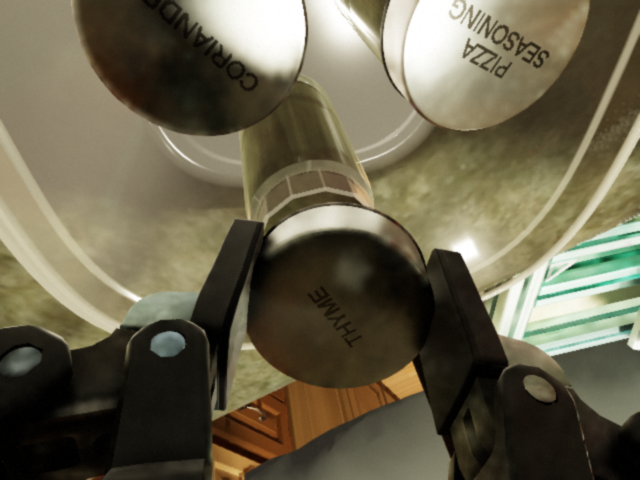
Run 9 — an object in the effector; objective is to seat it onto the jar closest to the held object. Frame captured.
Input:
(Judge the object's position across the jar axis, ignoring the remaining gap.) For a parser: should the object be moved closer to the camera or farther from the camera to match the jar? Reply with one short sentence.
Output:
It should be moved farther from the camera.
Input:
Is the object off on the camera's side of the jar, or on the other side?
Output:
the camera's side
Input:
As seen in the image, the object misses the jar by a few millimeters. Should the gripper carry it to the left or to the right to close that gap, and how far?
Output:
To the left, 1.7 mm
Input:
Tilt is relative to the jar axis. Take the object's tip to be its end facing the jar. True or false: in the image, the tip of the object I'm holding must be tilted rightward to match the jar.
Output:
False
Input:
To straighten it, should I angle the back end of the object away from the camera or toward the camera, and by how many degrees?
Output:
Away from the camera, 19 degrees
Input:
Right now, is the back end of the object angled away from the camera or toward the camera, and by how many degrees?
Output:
Toward the camera, 19 degrees
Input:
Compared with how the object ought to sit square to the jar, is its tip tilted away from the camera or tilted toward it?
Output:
Away from the camera
